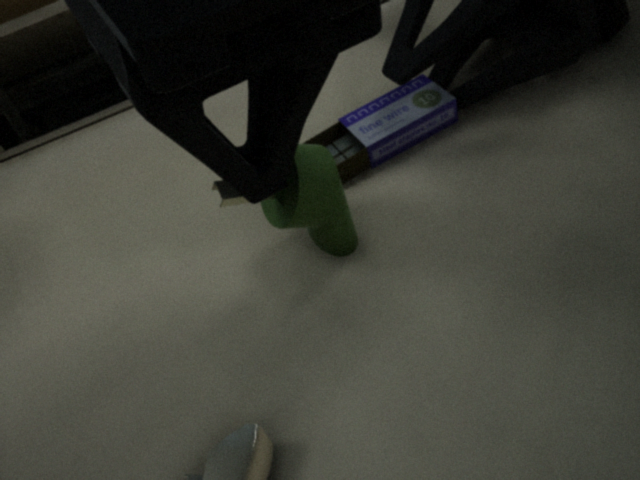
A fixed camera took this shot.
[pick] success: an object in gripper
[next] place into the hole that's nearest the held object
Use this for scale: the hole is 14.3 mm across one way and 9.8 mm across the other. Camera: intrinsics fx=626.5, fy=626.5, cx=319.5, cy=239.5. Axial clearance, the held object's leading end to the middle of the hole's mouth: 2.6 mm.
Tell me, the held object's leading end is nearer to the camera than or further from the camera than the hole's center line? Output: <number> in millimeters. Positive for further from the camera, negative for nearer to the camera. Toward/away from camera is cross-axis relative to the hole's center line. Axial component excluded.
-2.9
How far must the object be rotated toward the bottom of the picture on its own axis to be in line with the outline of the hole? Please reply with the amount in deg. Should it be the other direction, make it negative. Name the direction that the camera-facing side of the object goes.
-17
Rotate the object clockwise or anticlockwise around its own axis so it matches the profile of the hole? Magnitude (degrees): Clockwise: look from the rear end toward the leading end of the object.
17° anticlockwise
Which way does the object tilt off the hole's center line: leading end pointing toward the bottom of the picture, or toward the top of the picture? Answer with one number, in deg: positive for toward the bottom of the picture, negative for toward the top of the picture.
-7
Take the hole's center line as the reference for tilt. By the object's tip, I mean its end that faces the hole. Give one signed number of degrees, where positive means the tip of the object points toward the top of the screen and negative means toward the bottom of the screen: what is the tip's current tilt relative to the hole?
7
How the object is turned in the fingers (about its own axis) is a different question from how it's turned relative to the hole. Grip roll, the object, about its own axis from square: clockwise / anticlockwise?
clockwise
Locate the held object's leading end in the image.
[275, 185]
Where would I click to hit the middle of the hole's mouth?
[277, 186]
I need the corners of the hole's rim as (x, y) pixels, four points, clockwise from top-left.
[273, 166], [288, 185], [282, 206], [267, 187]
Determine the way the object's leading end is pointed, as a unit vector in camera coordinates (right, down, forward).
[0.83, -0.17, 0.53]
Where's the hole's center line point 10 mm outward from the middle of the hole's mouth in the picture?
[255, 186]
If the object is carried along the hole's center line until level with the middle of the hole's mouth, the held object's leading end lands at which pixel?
[281, 185]
